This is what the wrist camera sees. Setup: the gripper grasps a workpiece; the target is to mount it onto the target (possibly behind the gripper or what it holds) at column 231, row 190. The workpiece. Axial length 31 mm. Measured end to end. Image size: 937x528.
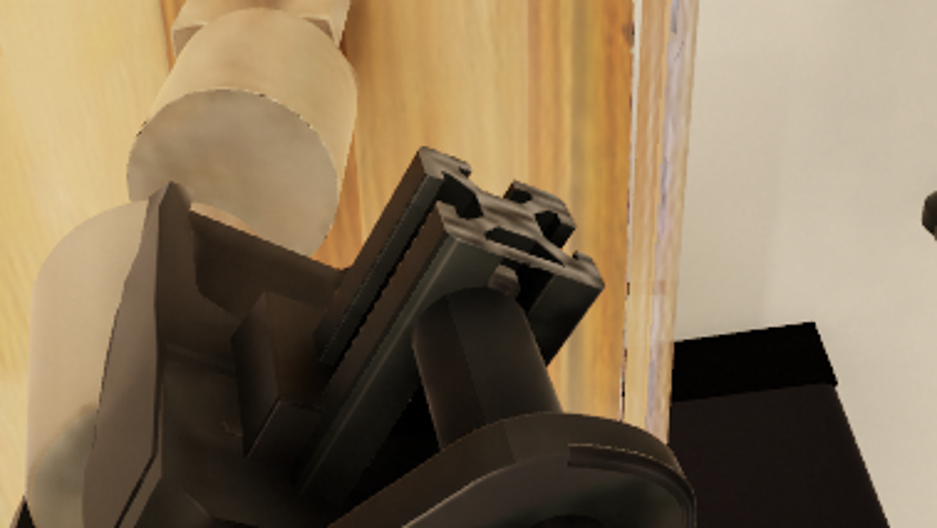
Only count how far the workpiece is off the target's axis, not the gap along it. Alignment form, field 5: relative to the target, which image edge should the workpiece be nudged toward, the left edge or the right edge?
Right edge
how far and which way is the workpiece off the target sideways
3.3 mm left
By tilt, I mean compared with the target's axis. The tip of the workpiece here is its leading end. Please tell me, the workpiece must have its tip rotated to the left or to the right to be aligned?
To the right.
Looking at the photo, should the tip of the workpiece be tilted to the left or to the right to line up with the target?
To the right.
